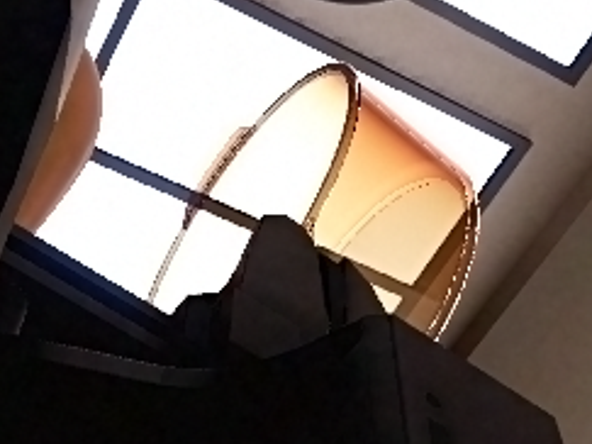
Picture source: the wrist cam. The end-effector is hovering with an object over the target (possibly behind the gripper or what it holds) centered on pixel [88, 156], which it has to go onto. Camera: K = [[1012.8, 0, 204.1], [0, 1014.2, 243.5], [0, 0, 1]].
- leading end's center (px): (233, 222)
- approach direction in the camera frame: [-0.89, -0.38, -0.25]
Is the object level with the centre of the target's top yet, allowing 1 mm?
no
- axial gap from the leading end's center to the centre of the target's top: 34.3 mm
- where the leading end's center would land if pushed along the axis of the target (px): (92, 161)
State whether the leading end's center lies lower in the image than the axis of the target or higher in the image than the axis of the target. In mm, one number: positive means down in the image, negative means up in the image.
0.6
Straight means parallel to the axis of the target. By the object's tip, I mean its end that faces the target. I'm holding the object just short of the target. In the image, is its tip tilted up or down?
Up
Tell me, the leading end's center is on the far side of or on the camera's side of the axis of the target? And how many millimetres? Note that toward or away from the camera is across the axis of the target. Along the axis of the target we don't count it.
Can't tell exactly from this view: probably between 14.0 mm to the camera's side and 6.0 mm to the far side. A closer look or another angle would help.
